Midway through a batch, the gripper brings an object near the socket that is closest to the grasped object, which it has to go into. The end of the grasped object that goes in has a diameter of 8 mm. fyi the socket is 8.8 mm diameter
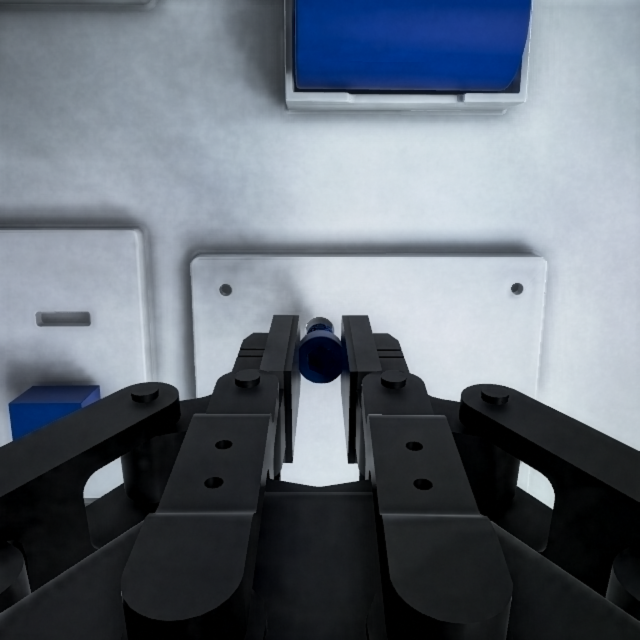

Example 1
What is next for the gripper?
It's lined up and straight, so push it straight in.

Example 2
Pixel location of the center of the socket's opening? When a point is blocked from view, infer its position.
[319, 331]

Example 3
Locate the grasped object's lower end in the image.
[319, 336]

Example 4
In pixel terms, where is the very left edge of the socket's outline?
[305, 331]

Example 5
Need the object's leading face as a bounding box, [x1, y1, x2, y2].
[306, 323, 333, 349]

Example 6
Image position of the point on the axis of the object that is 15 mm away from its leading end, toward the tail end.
[320, 348]

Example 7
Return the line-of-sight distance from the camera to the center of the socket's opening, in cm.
19.0 cm

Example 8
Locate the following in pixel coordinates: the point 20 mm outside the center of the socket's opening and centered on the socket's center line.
[321, 347]

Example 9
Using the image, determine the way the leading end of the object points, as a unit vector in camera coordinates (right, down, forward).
[-0.01, -0.19, 0.98]

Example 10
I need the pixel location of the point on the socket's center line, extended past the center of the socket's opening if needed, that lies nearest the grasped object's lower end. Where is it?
[320, 337]

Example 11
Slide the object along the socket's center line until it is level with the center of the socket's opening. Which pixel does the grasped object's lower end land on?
[319, 329]

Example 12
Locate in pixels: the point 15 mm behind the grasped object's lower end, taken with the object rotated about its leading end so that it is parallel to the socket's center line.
[321, 349]
